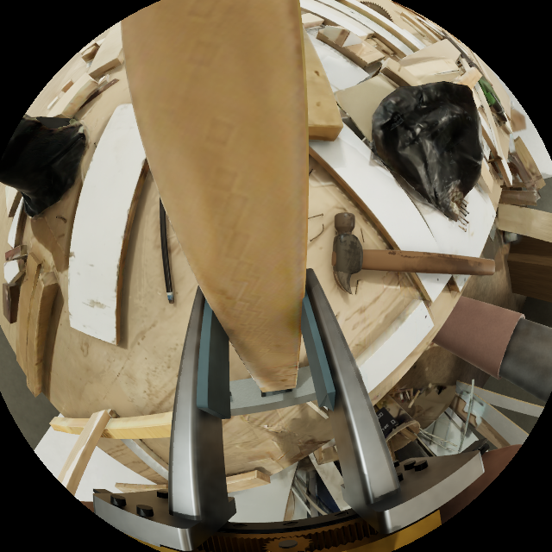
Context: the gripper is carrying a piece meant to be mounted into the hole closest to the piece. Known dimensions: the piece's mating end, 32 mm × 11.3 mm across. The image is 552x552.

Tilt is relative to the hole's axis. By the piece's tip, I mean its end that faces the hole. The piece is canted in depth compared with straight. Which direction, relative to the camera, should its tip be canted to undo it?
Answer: Toward the camera
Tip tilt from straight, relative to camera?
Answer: 5° away from the camera.
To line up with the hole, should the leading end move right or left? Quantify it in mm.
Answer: left, 3.3 mm
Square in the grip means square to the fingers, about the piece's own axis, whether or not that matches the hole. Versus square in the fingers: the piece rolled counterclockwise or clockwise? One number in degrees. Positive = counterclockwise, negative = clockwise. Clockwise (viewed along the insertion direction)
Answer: 0
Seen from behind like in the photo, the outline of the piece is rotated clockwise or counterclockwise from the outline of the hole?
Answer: clockwise
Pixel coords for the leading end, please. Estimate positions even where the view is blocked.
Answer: (278, 384)
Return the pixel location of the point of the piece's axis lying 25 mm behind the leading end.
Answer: (276, 379)
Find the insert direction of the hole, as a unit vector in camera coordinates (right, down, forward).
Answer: [0.08, 0.72, 0.69]
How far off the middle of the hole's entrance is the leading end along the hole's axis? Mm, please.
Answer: Unclear at this size: about 5 to 29 mm. A closer look would help.
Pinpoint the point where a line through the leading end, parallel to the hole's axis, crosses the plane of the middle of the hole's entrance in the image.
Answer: (279, 389)
